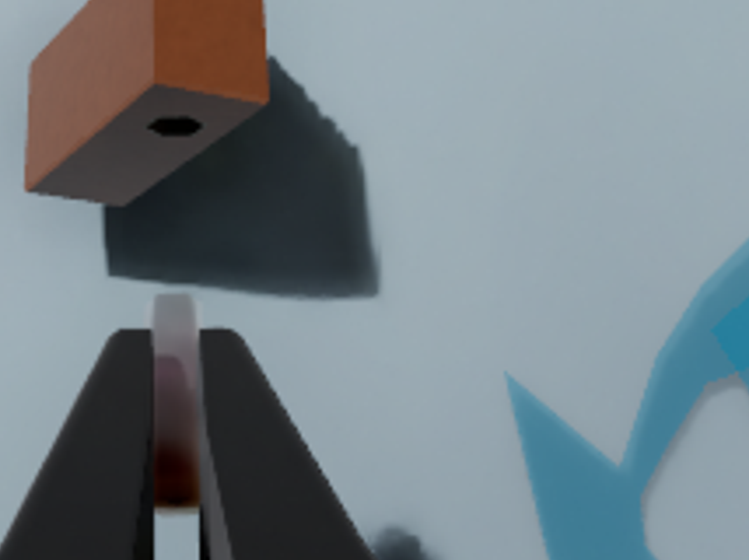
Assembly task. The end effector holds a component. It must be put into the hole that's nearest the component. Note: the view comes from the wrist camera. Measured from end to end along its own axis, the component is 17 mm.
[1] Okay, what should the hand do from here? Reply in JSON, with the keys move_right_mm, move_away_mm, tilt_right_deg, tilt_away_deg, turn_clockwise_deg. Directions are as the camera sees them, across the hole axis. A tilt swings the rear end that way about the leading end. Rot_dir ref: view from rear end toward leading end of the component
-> {"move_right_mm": 0.3, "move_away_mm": 7.9, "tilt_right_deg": 0, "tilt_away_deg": 12, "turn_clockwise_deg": 0}
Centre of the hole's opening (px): (175, 126)
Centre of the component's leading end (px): (173, 304)
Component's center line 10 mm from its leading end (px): (175, 419)
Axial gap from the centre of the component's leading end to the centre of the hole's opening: 19.5 mm
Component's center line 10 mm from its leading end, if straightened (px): (175, 426)
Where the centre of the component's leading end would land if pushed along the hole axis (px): (171, 95)
